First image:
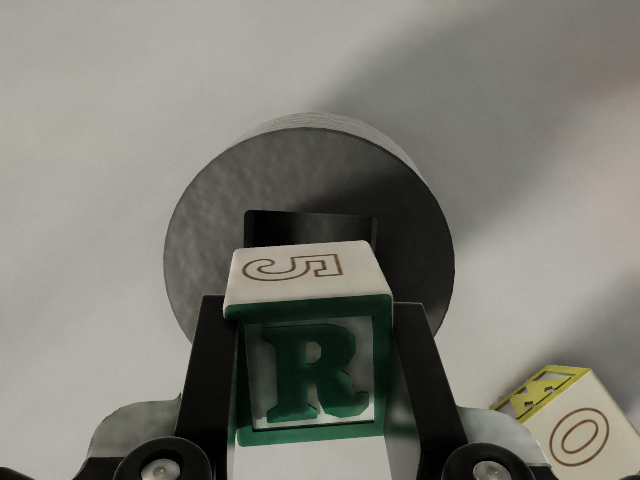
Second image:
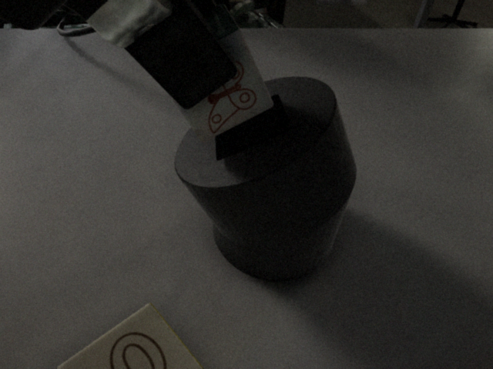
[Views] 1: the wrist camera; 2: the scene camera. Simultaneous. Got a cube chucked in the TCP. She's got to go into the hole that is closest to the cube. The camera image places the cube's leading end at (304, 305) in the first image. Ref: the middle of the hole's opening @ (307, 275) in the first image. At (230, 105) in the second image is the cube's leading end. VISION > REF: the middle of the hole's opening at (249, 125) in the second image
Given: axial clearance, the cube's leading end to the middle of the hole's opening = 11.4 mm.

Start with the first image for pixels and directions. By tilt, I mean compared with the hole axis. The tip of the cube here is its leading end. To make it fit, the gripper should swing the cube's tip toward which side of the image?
Right
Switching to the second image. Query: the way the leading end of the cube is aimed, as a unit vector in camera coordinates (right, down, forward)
[0.40, 0.62, 0.68]
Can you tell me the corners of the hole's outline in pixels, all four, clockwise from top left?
(214, 121), (278, 93), (292, 129), (216, 162)
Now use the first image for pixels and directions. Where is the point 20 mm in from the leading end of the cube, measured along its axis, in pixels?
(308, 346)
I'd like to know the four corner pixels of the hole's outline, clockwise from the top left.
(243, 209), (377, 216), (368, 337), (242, 330)
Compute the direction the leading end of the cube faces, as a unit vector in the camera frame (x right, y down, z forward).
[-0.06, -0.31, 0.95]
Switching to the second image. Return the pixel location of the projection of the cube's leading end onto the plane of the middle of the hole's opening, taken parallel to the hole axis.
(242, 128)
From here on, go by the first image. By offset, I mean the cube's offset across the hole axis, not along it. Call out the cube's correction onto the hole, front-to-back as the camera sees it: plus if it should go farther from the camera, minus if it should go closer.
-3.1 mm
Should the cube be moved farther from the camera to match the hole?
No
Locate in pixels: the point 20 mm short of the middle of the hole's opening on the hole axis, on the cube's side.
(302, 307)
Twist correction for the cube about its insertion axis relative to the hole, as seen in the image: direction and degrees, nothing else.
clockwise 5°
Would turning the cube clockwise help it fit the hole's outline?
Yes.
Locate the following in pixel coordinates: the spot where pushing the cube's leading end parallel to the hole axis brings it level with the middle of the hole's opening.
(307, 287)
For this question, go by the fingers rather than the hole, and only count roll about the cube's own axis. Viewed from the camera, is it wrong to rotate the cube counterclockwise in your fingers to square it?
Yes
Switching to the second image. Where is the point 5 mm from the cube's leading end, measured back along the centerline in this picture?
(224, 95)
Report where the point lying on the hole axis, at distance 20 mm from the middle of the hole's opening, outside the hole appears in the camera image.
(228, 83)
